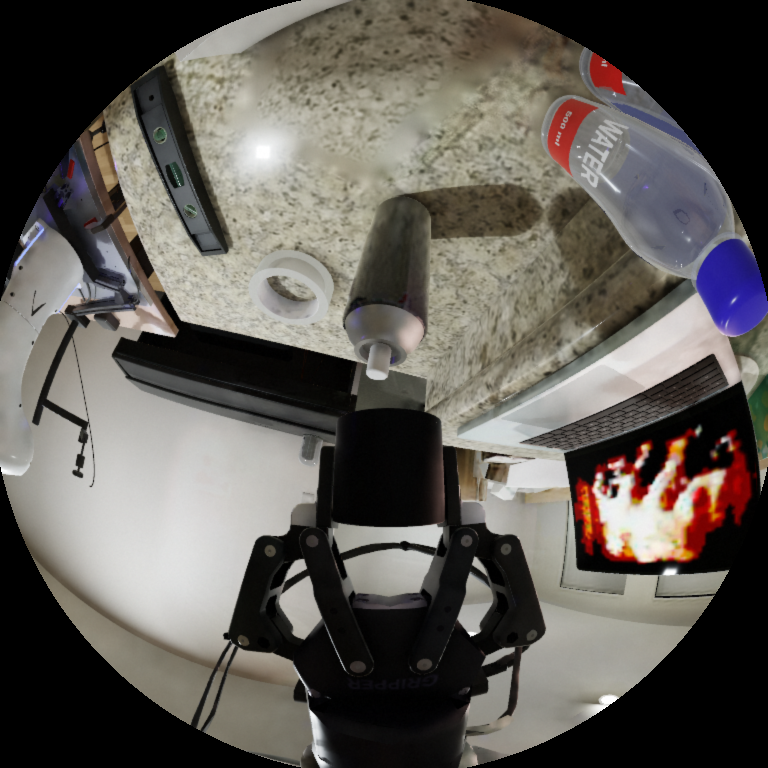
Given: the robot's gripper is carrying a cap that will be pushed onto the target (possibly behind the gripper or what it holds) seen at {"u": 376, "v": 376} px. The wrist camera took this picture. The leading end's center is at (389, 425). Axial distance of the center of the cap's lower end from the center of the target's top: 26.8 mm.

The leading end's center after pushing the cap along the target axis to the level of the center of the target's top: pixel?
(395, 376)
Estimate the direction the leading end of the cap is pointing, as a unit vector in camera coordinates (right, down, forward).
[0.02, -0.91, 0.42]
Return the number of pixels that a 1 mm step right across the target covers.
1.9
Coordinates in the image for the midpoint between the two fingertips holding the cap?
(388, 447)
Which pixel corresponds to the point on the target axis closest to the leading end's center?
(369, 423)
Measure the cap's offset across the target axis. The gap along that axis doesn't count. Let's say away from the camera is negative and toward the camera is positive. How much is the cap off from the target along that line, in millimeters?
+2.4 mm
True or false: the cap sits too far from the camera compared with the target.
False
